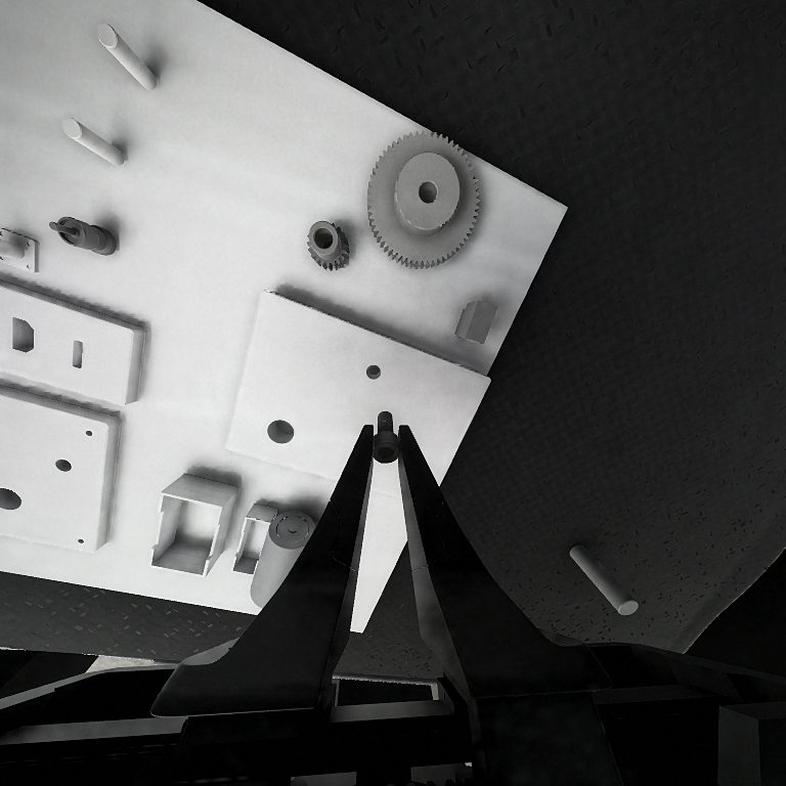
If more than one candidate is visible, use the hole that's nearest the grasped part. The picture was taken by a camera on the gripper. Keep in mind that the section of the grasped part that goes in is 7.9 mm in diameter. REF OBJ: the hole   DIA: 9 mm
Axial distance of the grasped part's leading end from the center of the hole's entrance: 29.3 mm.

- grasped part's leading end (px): (385, 416)
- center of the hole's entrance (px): (373, 372)
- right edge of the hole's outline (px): (380, 372)
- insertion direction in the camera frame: [-0.07, -0.27, 0.96]
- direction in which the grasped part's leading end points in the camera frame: [-0.05, -0.47, 0.88]
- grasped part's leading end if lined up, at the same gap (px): (373, 382)
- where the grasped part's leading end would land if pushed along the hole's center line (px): (383, 400)
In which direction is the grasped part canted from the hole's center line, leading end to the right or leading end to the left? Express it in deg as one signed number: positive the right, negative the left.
+1
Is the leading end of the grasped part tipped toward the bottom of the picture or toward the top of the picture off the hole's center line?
up
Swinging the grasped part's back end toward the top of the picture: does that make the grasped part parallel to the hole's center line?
yes
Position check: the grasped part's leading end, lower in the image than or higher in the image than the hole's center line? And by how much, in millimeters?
18.8 mm lower
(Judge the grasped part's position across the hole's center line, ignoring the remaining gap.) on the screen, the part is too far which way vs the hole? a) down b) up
a
